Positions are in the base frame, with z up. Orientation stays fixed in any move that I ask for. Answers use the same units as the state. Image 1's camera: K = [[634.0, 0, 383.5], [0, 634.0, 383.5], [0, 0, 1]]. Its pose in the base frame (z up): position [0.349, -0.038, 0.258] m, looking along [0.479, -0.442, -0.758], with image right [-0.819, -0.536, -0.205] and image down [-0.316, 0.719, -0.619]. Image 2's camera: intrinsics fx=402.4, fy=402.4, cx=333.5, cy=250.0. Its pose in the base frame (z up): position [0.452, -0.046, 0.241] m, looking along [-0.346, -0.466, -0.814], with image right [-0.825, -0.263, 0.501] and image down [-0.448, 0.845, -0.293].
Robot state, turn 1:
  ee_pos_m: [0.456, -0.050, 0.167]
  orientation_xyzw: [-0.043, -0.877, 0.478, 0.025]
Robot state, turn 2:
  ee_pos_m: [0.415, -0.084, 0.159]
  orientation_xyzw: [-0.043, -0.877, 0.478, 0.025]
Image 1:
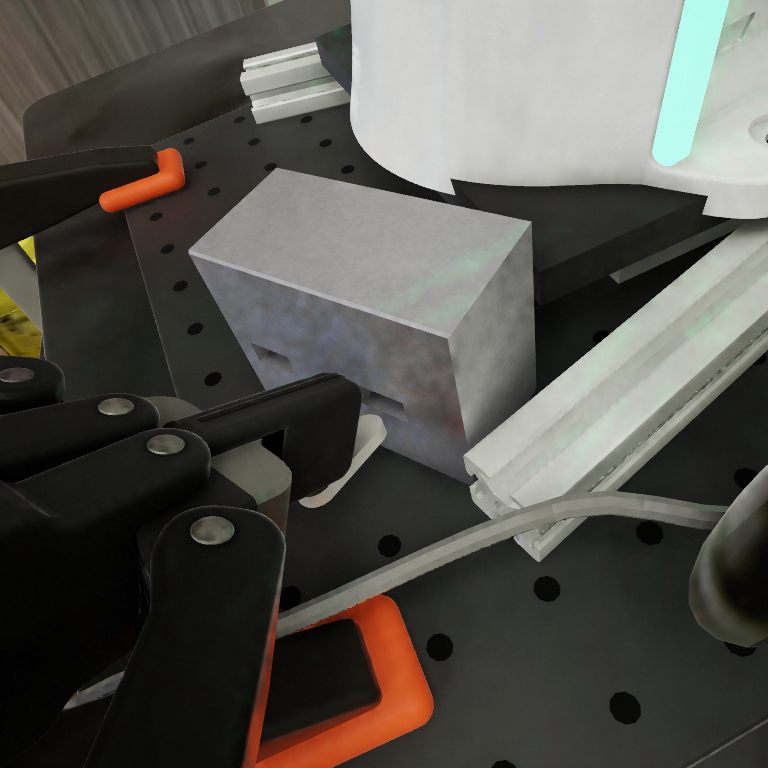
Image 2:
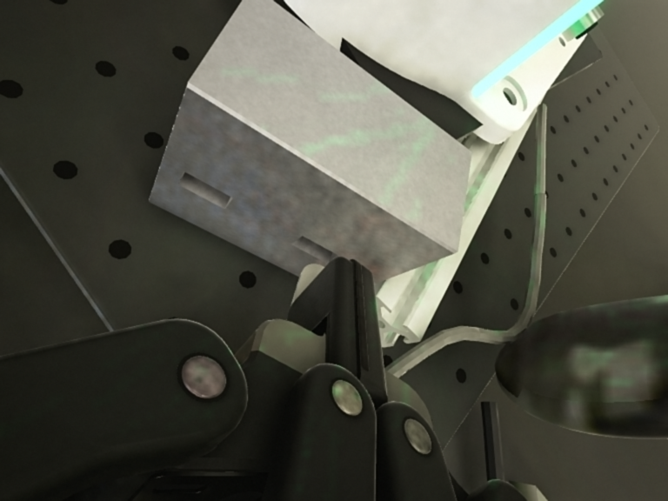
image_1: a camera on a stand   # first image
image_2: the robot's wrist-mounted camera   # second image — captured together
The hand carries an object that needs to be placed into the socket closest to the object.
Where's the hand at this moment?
[0.415, -0.084, 0.159]
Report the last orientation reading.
[-0.043, -0.877, 0.478, 0.025]
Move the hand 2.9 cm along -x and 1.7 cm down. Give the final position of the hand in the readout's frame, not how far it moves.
[0.386, -0.084, 0.142]
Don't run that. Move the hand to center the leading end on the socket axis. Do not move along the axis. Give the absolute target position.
[0.417, -0.084, 0.158]
